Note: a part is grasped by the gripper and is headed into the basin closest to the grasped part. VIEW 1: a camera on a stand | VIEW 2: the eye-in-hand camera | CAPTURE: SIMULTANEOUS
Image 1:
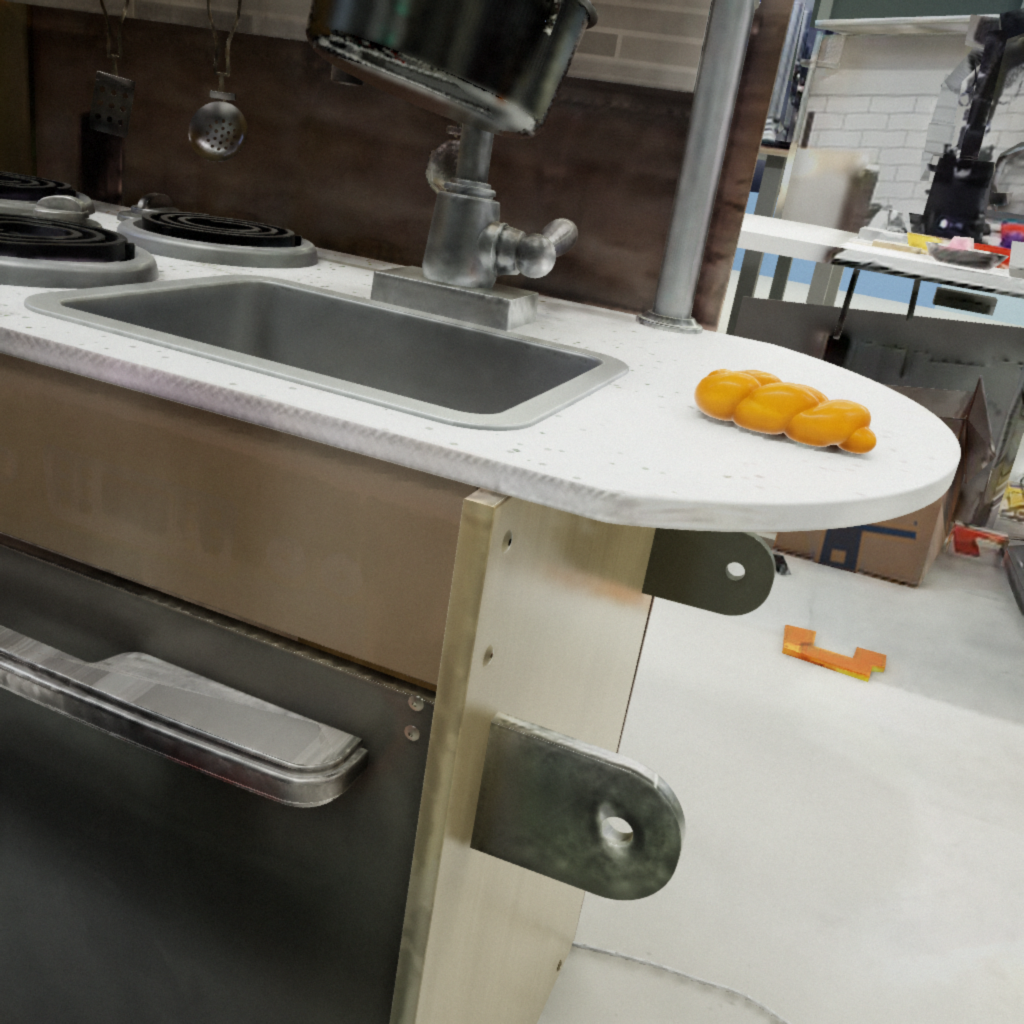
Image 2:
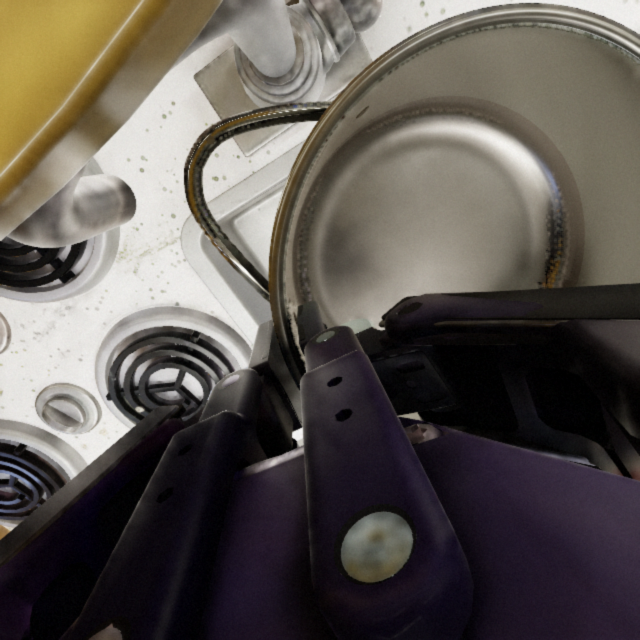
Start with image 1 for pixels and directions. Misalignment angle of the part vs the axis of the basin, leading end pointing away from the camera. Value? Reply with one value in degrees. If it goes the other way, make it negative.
-3
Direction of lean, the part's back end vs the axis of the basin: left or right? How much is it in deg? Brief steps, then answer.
Leading end at (421, 99)
30 mm back along its center line: (442, 34)
If it were straight, that would be at (429, 29)
The difference has a component of 14.2 px right
At about 2.17 px/mm, that's 14.2 / 2.17 = 6.5 mm
Its back end leans asin(6.5 / 30) = 13° that way, so its leading end points left
Answer: Right, 13 degrees
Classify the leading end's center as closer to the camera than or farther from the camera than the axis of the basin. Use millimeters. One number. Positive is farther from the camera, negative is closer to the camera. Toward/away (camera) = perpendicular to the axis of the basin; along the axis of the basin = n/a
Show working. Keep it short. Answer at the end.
Image 1: leading end at (421, 99), basin at (348, 332)
Image 2: leading end at (427, 258), basin at (385, 252)
Let g be the gap along the axis, d the offset away from image 1's camera, and s the offset to the right in image 1
s ≈ 24.2 mm
In image 1 it looks 112.9 mm out along the axis: 0.98 g + 0.21 d - 0.01 s = 112.9
In image 2 it looks 12.1 mm out along the axis: 0.34 g - 0.85 d - 0.41 s = 12.1
Solving: g = 111.4 mm, d = 18.7 mm
Answer: 18.7
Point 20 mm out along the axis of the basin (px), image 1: (351, 291)
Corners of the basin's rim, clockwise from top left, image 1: (43, 300), (258, 277), (611, 359), (488, 418)
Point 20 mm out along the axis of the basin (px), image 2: (390, 260)
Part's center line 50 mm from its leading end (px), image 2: (485, 272)
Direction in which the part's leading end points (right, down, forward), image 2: [-0.08, -0.24, 0.97]
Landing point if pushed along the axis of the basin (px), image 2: (382, 209)
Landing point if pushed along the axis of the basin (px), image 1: (396, 330)
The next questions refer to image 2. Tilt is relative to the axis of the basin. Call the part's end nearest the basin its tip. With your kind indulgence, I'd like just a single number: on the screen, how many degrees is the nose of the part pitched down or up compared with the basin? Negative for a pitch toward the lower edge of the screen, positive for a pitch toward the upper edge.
-13°
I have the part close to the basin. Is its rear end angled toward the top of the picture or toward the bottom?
Top
